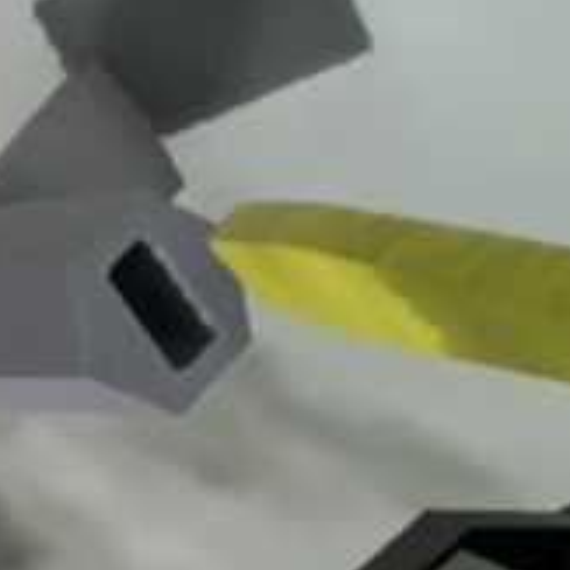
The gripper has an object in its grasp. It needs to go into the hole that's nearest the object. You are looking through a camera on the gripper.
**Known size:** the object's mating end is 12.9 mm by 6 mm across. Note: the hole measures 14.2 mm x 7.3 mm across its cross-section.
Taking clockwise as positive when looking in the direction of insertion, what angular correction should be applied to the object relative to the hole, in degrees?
7°
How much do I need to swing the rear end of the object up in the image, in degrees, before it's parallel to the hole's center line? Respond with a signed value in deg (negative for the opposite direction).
+7
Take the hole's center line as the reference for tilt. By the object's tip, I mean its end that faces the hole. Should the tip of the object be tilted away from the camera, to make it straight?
No
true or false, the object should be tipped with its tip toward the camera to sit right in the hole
true
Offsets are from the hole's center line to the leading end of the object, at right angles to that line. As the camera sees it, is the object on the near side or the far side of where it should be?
the near side
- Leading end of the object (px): (251, 252)
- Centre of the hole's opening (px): (163, 303)
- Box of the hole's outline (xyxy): [103, 229, 221, 376]
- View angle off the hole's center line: 33 deg
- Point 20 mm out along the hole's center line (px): (273, 298)
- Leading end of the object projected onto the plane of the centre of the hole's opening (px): (137, 260)
